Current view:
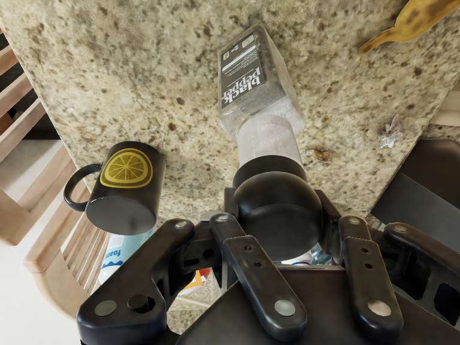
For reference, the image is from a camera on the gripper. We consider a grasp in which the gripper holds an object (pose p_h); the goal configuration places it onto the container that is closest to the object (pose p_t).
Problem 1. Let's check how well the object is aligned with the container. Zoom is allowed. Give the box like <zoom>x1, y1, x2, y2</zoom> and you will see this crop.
<zoom>180, 100, 360, 280</zoom>
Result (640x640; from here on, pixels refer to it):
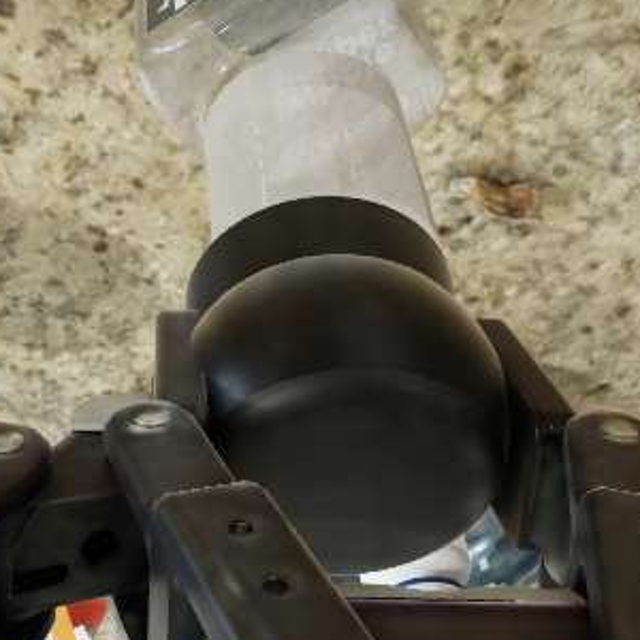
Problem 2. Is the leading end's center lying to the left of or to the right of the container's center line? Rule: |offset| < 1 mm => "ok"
Left
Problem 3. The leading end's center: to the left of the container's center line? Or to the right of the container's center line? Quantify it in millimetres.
3 mm left
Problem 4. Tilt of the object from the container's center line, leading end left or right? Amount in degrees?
0.0 degrees
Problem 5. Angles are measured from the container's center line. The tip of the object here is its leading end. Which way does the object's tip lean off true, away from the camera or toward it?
Away
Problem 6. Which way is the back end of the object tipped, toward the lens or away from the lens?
Toward the lens
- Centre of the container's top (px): (327, 275)
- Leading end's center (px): (317, 302)
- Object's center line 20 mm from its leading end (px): (329, 382)
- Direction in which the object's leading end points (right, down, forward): [0.00, -0.62, 0.78]
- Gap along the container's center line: 6 mm
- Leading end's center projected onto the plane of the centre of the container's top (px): (312, 277)
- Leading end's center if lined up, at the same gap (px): (332, 300)
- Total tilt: 8.8 degrees
